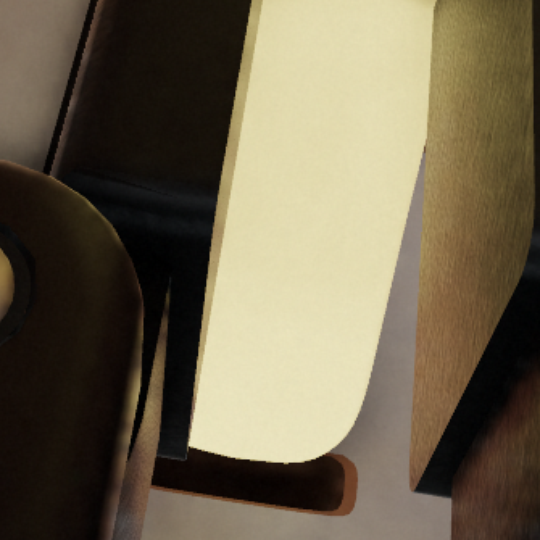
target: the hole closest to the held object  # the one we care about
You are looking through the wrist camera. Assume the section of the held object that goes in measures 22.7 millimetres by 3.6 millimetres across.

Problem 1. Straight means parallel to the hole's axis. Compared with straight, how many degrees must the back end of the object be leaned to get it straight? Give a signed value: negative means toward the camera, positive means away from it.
-4°
